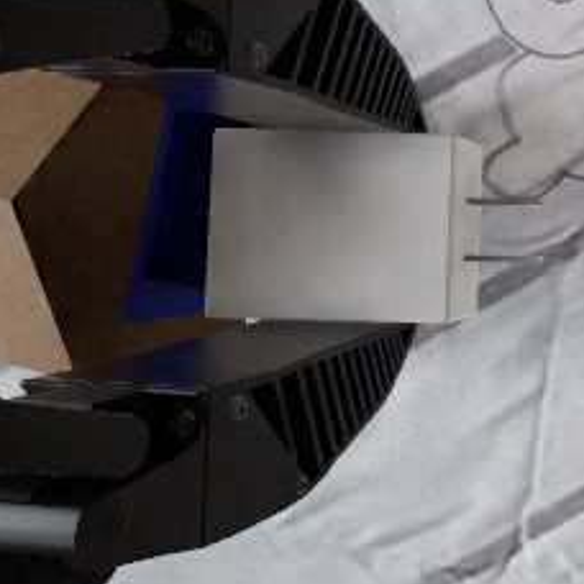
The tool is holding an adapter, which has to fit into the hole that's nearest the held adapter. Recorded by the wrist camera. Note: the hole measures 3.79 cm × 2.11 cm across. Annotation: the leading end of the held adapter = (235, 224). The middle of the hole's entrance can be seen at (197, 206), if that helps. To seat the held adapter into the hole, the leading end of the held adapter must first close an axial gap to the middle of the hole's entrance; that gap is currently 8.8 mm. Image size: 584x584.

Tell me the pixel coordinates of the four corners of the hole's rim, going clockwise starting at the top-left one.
(175, 108), (251, 121), (216, 291), (136, 301)

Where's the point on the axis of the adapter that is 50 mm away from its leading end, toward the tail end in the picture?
(481, 230)

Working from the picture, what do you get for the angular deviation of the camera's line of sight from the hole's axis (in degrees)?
51°

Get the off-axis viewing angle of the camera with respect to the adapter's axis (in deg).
61°

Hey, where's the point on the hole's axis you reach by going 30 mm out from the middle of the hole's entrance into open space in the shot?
(331, 237)

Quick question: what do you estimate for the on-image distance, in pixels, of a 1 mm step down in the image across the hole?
4.9

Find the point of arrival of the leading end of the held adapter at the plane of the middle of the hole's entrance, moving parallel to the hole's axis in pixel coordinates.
(196, 214)

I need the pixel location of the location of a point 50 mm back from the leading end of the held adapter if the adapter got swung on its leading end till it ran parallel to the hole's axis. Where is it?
(463, 278)

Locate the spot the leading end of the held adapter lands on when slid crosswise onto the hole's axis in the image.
(236, 215)

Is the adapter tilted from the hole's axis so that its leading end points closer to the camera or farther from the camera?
closer

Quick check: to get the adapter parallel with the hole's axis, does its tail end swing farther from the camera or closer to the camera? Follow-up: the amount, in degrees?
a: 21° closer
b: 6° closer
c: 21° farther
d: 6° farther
b

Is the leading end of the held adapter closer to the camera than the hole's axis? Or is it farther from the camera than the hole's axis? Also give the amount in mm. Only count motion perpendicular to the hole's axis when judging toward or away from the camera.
farther, 0.6 mm

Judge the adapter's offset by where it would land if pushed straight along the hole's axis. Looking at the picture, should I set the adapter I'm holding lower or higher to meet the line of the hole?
higher

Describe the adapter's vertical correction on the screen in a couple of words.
Move it up

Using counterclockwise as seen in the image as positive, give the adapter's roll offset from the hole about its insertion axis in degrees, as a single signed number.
-3

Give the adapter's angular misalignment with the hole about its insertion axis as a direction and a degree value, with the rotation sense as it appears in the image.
clockwise 3 deg

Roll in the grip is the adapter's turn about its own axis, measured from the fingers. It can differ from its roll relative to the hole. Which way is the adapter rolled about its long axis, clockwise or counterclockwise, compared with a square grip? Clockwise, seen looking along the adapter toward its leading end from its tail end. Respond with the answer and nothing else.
clockwise

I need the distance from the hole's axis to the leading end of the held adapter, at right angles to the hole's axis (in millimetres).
1.9 mm
